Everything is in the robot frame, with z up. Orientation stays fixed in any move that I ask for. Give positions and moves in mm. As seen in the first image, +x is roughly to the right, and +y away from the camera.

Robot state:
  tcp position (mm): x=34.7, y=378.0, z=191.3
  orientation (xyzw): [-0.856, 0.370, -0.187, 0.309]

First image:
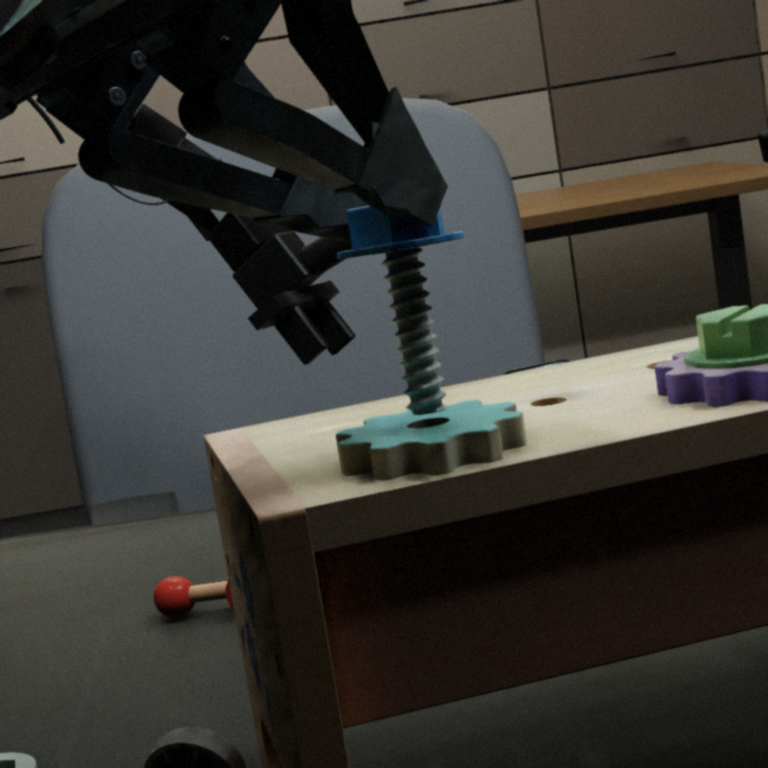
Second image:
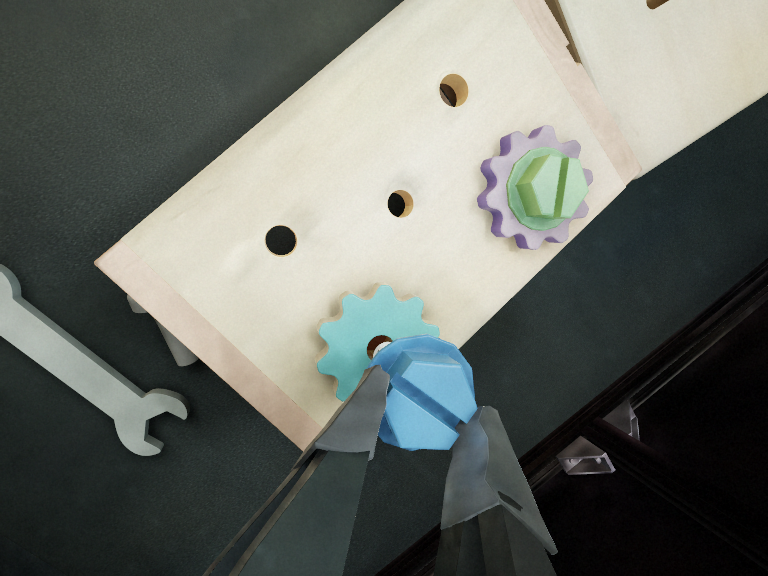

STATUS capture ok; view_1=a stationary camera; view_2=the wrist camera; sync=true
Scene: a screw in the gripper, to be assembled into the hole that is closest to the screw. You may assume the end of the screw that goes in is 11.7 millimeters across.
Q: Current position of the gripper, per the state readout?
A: x=34.7, y=378.0, z=191.3
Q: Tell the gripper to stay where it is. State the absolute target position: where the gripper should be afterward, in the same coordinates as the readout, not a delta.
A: x=34.7, y=378.0, z=191.3
